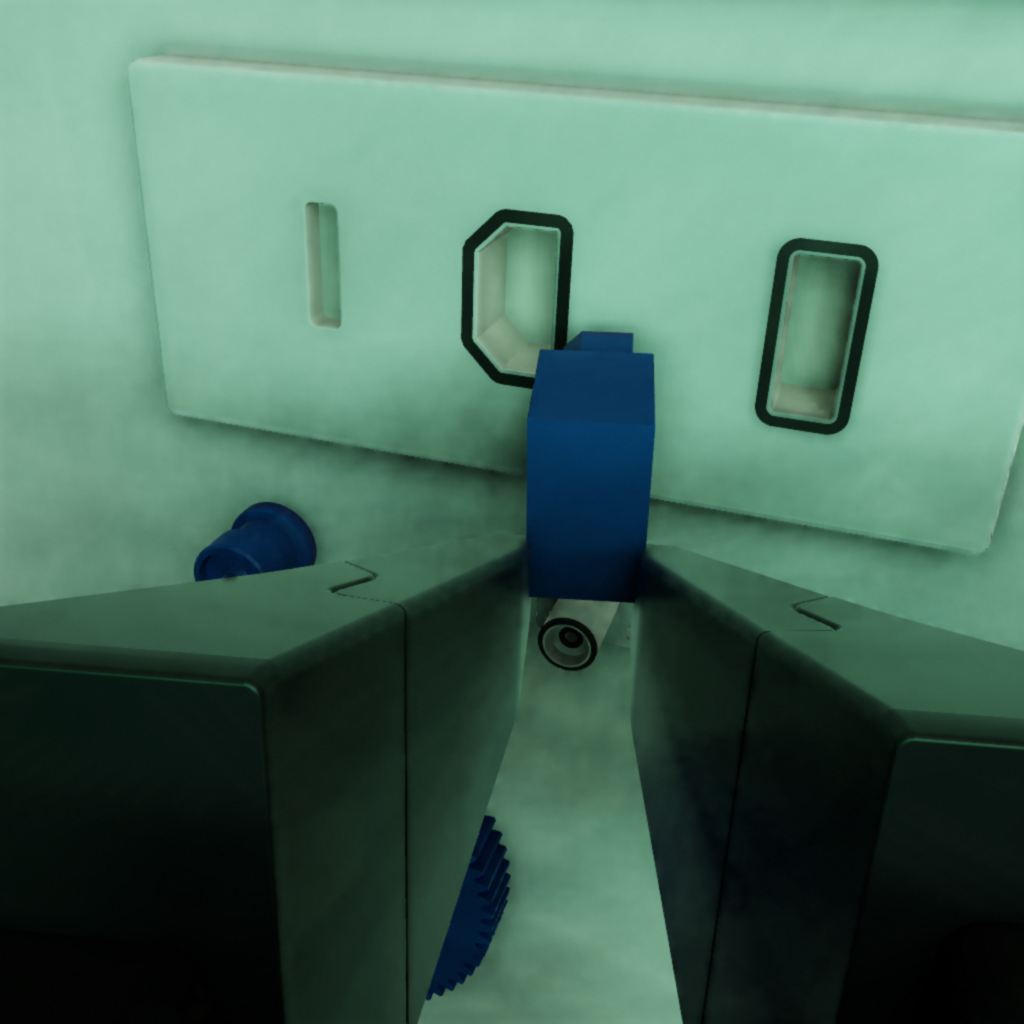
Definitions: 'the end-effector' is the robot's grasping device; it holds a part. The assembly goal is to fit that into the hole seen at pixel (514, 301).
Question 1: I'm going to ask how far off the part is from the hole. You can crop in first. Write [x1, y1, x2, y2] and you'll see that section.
[400, 150, 840, 590]
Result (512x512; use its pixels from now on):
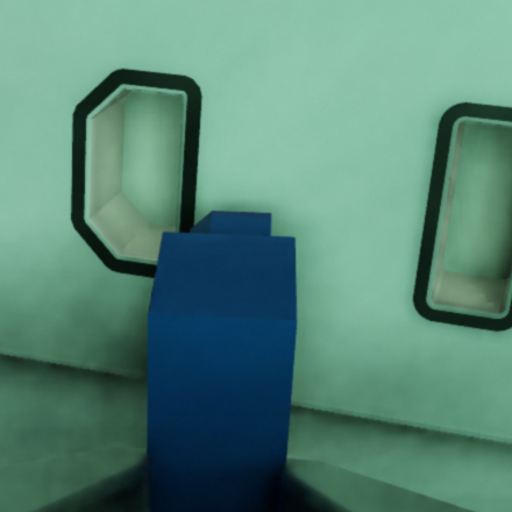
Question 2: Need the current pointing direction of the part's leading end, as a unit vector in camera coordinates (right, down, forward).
[0.10, -0.54, 0.83]
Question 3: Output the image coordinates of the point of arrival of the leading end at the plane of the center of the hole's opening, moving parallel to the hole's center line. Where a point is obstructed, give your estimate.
(250, 255)
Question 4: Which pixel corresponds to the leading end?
(227, 286)
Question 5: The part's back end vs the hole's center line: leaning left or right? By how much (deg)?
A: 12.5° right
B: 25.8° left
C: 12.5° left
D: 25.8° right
A
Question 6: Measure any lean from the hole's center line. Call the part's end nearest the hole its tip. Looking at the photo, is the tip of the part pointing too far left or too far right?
It's pointing too far left.
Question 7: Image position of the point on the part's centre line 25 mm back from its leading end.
(218, 418)
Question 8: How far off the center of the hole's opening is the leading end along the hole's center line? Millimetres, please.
9.8 mm
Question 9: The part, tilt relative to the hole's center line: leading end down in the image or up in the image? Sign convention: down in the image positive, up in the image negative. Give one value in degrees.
-6.1
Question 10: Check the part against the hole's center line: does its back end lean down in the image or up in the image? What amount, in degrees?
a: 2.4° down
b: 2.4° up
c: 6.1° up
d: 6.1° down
d
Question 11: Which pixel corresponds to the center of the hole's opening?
(133, 176)
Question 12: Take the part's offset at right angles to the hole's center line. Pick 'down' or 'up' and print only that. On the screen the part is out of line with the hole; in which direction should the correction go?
up
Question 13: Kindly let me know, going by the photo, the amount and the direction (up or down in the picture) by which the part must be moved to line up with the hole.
Up, 7.7 mm
